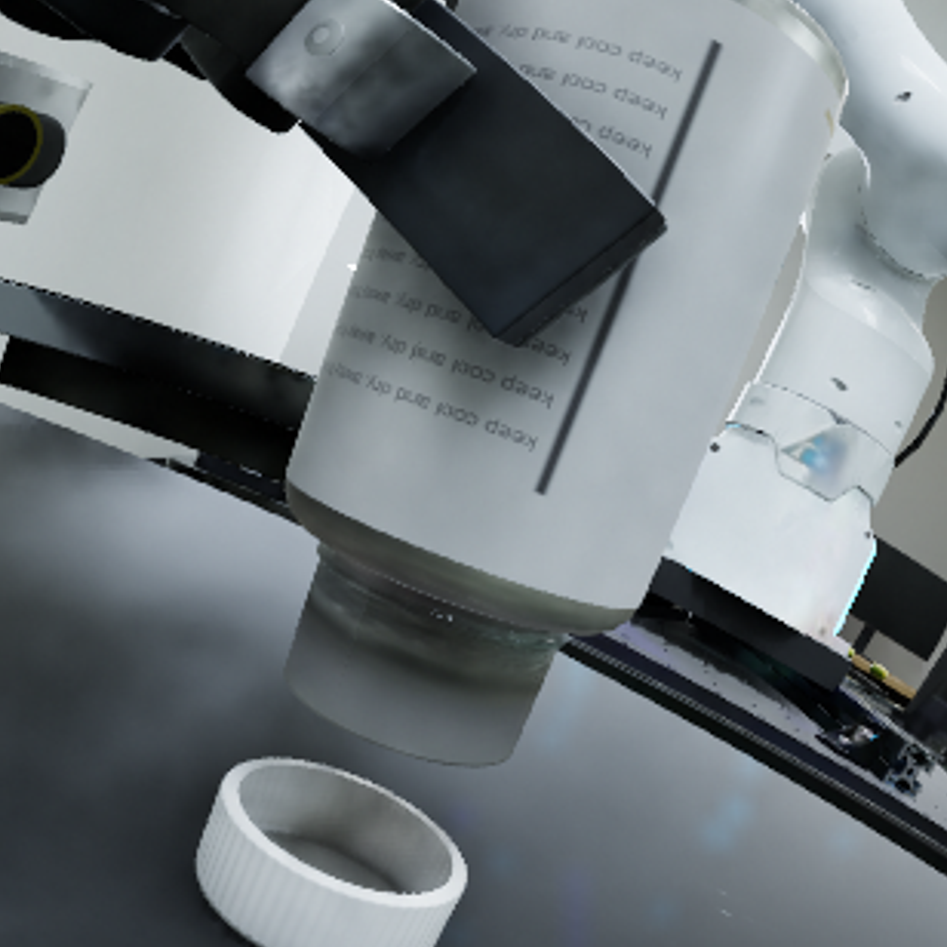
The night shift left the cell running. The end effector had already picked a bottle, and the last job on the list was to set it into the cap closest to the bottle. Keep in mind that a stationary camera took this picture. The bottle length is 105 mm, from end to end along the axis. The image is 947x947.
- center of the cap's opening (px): (347, 825)
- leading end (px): (400, 704)
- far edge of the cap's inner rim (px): (365, 784)
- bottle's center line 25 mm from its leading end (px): (461, 542)
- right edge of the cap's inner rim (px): (454, 872)
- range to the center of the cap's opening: 14.2 cm
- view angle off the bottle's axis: 70°
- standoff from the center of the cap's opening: 20 mm
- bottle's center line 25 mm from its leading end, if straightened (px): (472, 545)
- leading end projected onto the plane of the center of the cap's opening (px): (347, 822)
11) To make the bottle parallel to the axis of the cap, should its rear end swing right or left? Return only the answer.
right
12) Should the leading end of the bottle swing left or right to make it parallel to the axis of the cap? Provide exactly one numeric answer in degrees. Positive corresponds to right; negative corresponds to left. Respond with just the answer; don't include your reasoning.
-3
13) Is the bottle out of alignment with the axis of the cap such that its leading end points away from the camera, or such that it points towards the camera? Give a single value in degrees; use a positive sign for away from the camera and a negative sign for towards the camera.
3
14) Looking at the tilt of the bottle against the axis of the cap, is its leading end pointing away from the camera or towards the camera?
away
